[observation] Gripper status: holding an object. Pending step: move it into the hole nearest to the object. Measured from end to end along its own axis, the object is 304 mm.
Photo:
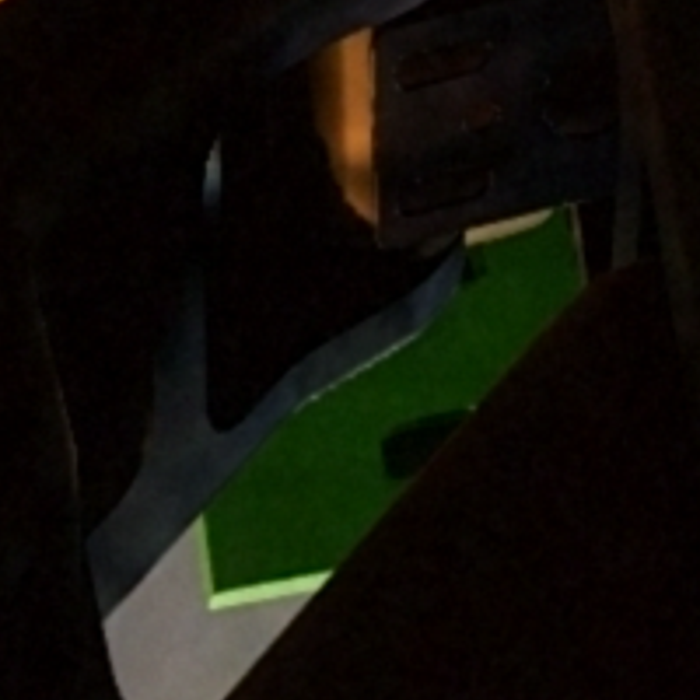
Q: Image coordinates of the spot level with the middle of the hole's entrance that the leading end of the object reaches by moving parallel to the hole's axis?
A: (412,314)

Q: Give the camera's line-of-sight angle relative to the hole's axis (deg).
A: 13°

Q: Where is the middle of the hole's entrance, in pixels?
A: (417,263)

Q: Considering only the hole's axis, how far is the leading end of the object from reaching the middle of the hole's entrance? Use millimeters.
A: Can't tell exactly when looking along the axis: probably 59 to 102 mm. A side view would settle it.

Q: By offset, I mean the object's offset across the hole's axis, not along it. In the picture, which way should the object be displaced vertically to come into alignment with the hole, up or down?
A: Up

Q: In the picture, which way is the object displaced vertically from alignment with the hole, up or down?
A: Down

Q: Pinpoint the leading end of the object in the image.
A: (467,220)

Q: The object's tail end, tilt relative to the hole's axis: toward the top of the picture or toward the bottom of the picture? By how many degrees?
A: 0°
